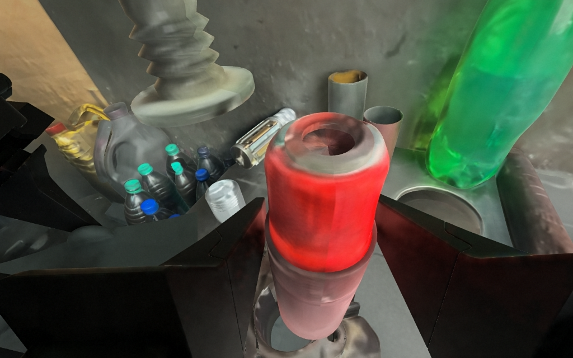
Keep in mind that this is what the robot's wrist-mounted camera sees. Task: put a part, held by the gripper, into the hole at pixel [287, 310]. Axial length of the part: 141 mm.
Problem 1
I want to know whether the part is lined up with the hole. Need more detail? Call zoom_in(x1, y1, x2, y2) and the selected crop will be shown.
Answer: zoom_in(160, 18, 500, 358)
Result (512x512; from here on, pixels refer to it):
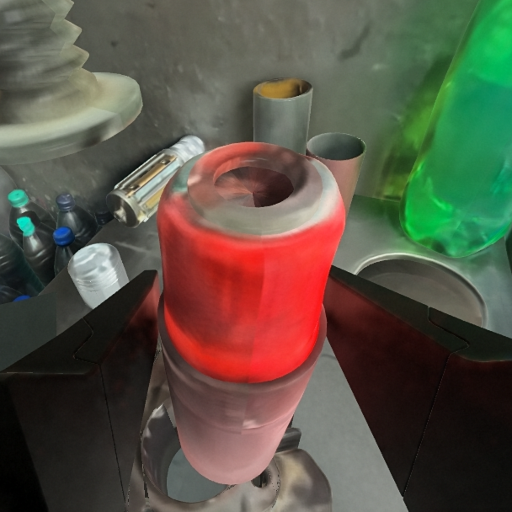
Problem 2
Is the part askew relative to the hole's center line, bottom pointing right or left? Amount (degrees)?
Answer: 5° left
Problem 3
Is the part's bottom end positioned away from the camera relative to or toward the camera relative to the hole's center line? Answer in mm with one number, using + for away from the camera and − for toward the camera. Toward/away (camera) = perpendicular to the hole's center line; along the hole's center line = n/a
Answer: 0.6
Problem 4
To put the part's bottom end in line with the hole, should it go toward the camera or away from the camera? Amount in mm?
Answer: 0.6 mm toward
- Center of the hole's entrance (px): (192,440)
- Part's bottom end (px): (227,426)
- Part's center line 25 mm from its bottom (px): (229,406)
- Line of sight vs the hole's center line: 18°
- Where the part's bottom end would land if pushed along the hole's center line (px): (227,429)
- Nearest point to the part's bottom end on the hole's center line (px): (191,437)
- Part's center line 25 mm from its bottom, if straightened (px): (224,405)
